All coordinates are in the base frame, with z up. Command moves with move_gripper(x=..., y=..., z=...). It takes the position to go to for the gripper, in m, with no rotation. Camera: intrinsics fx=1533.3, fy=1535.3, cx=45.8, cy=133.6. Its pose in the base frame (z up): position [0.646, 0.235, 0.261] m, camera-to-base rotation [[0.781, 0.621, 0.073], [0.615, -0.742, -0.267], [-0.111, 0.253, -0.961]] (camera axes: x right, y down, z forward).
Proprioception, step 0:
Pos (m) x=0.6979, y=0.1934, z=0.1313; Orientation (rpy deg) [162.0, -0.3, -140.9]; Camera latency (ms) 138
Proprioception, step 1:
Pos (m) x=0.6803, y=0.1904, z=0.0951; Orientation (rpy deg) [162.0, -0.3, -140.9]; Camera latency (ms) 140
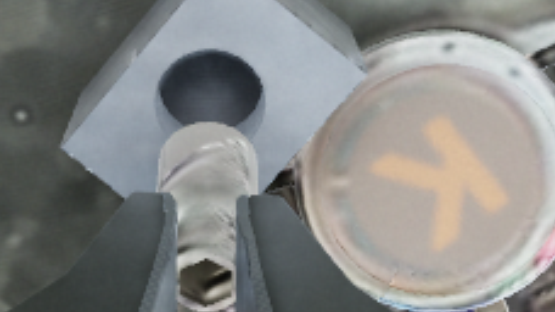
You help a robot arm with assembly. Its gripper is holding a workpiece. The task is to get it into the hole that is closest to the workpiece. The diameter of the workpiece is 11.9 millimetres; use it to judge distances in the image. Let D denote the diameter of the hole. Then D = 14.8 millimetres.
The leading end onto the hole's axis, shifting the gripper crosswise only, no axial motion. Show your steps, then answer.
Now at x=0.6803, y=0.1904, z=0.0951
Move by x=-0.0018, y=0.0023, z=0.0000
x: 0.6803 - 0.0018 = 0.6785
y: 0.1904 + 0.0023 = 0.1927
z: 0.0951 + 0.0000 = 0.0951
Answer: move_gripper(x=0.6785, y=0.1927, z=0.0951)
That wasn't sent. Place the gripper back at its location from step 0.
move_gripper(x=0.6979, y=0.1934, z=0.1313)
